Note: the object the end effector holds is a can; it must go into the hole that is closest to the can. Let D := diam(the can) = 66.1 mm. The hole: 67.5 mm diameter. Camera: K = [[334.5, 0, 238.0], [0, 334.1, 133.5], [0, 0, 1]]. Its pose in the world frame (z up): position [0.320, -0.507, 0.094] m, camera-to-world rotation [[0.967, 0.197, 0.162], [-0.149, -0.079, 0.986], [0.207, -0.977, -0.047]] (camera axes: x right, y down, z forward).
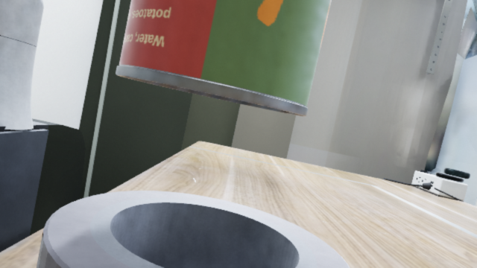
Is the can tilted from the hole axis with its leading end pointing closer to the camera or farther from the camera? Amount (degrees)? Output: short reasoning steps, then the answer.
If it were straight, the can would be seen about 93° from end-on
It's seen about 91° from end-on
Its rear end leans 93 - 91 = 2° closer to the camera, so its leading end points farther from the camera
Answer: 2° farther

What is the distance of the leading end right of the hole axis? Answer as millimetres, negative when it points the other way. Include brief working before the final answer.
Leading end at [213, 96], hole at [207, 232]
Gap along the axis ≈ 48.8 mm
Pushed straight in, it lands at [185, 229]
Its miss has a component of 21.8 px left
Scale that way ≈ 2.76 px/mm
Offset = 21.8 / 2.76 = 7.9 mm
Answer: -7.9

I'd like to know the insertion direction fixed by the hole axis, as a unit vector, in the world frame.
[0.00, 0.00, -1.00]

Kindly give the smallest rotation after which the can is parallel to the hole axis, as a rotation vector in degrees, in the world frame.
[-2, 0, 0]

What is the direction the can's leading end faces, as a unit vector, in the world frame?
[0.00, 0.03, -1.00]

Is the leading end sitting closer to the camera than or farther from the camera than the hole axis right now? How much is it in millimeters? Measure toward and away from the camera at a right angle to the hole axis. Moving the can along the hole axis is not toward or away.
1.0 mm closer
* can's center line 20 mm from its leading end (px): [225, 40]
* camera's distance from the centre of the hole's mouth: 12.8 cm
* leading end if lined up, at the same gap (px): [235, 101]
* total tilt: 2°
